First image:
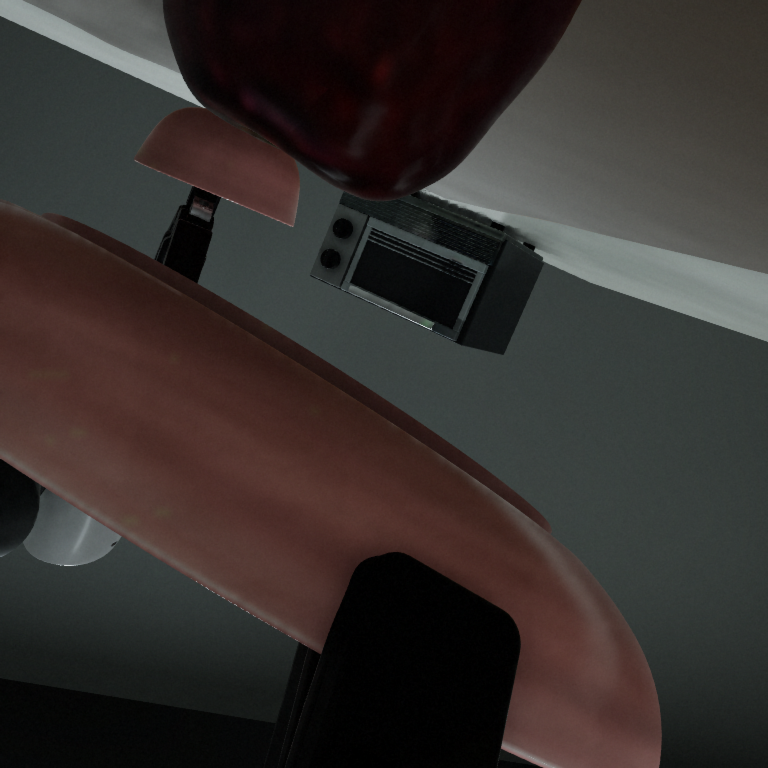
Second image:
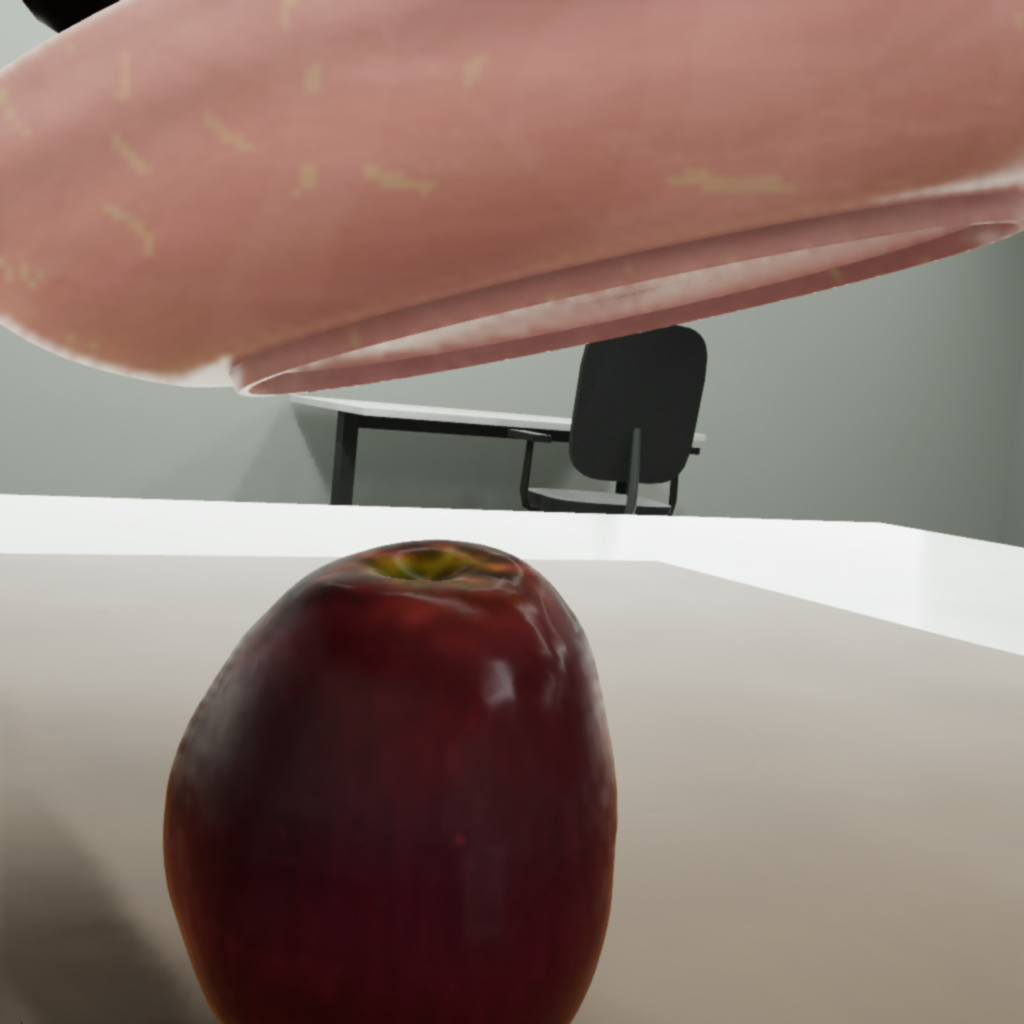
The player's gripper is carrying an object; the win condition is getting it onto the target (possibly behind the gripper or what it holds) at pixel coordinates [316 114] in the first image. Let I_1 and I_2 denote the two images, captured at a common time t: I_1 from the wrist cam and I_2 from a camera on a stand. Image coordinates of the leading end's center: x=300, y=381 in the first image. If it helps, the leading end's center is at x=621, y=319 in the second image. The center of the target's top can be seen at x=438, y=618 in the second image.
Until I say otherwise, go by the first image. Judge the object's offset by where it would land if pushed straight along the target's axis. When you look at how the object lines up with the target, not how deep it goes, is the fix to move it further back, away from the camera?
No
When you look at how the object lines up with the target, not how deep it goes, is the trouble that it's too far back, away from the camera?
Yes
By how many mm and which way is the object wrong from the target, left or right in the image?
16.8 mm right
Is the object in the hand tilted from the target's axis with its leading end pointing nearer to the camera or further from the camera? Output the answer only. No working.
further
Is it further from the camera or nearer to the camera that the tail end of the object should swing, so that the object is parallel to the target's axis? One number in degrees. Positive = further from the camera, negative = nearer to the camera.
13.9
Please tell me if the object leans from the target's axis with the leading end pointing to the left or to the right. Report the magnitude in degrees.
10.5° right
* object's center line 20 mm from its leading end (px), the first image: x=250, y=460
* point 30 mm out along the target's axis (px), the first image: x=256, y=264
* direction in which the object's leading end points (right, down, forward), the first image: [0.52, -0.84, 0.12]
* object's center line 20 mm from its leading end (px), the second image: x=596, y=194
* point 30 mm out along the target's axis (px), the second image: x=455, y=435
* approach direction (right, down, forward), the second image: [-0.10, 0.99, 0.11]
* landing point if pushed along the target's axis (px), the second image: x=588, y=633
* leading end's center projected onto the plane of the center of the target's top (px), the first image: x=392, y=157
